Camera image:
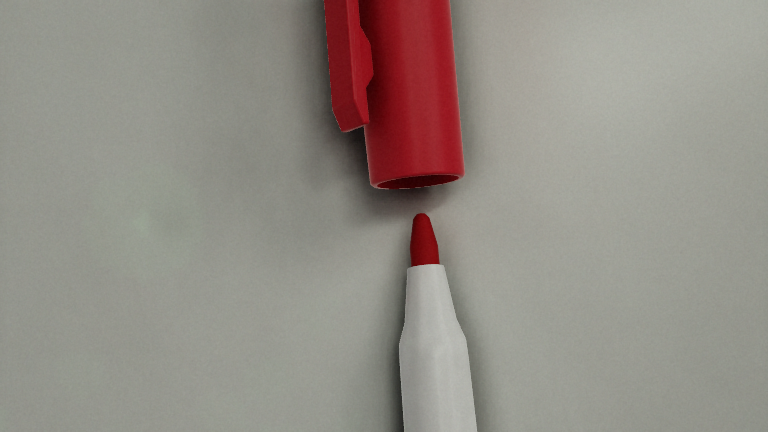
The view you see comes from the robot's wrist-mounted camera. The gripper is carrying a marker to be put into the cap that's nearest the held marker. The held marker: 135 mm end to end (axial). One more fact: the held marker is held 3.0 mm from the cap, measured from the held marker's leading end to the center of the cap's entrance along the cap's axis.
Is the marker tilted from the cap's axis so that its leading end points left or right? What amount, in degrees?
right, 1°
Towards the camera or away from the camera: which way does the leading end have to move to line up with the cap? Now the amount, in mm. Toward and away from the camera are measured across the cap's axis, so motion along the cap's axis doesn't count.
towards, 5.6 mm
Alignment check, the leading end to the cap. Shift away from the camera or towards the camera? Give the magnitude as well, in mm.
towards, 5.6 mm
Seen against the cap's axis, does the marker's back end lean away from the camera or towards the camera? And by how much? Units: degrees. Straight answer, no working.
towards, 7°
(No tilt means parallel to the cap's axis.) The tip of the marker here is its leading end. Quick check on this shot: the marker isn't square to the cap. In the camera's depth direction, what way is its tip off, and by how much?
Away from the camera, 7°
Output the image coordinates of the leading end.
[420, 213]
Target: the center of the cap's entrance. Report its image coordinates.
[417, 181]
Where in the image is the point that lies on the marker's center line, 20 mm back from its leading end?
[436, 381]
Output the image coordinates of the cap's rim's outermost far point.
[418, 187]
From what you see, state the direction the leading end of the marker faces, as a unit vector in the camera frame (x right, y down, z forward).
[-0.08, -0.97, 0.22]
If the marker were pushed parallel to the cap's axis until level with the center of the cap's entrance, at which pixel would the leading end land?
[418, 188]
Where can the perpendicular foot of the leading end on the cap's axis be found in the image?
[420, 208]
